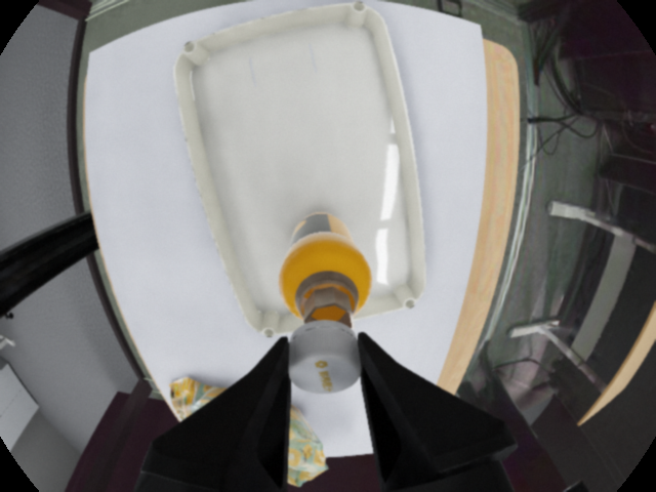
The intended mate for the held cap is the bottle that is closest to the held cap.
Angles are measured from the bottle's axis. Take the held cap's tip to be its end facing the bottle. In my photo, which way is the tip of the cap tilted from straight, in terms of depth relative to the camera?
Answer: Toward the camera
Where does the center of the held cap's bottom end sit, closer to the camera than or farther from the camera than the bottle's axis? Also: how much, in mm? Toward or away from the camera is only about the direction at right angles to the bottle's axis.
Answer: farther, 1.7 mm
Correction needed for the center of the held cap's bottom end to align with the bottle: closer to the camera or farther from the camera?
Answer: closer
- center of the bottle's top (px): [329, 324]
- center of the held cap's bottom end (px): [323, 343]
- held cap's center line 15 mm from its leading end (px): [324, 369]
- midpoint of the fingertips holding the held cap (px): [323, 345]
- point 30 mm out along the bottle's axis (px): [334, 368]
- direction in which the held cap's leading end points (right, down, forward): [-0.05, -0.46, 0.88]
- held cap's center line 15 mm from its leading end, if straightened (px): [324, 366]
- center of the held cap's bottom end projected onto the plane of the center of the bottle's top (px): [322, 327]
